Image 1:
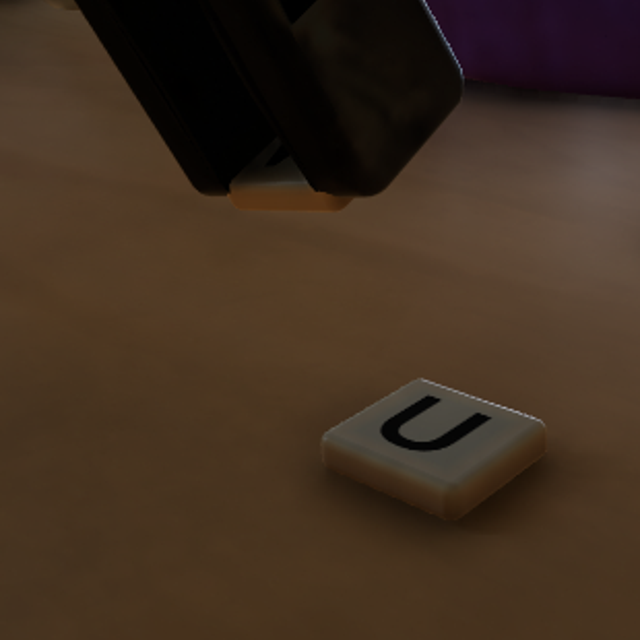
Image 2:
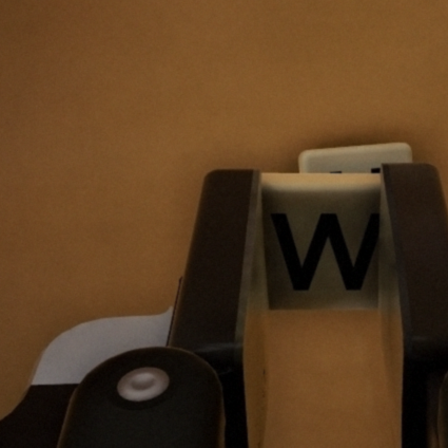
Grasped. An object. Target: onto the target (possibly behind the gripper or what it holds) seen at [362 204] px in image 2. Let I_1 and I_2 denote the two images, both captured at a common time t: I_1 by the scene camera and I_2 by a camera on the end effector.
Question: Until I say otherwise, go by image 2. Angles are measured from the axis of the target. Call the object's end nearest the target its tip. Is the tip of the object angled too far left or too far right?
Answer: Too far right

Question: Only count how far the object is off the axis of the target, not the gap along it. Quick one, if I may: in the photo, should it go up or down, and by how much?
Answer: Up, 1.4 mm

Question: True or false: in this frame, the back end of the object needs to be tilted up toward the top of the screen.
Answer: True

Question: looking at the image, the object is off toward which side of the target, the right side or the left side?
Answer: the left side

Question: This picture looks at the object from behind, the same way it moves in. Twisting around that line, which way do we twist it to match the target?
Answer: Counterclockwise.

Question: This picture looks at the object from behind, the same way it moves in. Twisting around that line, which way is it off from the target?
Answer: Clockwise.
